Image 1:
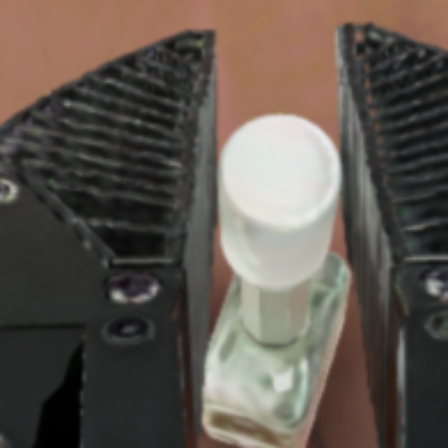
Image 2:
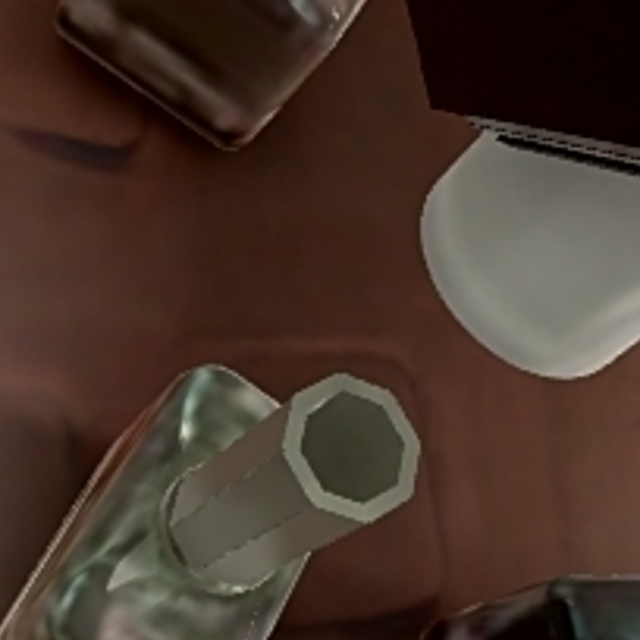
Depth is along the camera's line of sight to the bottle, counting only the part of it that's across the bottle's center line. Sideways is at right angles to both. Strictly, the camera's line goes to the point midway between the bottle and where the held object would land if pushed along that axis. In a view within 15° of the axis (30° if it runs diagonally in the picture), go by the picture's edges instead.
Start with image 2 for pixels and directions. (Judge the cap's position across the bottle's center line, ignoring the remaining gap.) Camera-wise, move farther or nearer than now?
Nearer
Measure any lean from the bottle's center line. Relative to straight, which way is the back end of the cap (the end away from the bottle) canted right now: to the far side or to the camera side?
Far side
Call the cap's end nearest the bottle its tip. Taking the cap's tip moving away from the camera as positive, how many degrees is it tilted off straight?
-5°
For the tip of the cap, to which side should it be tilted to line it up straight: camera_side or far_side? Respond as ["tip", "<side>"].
["tip", "far_side"]
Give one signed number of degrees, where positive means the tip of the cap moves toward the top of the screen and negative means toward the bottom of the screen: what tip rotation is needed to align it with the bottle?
5
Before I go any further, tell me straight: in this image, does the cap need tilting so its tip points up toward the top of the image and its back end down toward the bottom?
Yes
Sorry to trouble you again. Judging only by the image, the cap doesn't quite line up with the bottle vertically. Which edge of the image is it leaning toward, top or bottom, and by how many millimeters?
Top, 4 mm
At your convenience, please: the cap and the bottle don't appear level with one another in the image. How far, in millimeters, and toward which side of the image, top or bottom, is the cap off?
Toward the top, 4 mm
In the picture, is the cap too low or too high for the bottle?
It's too high in the picture.
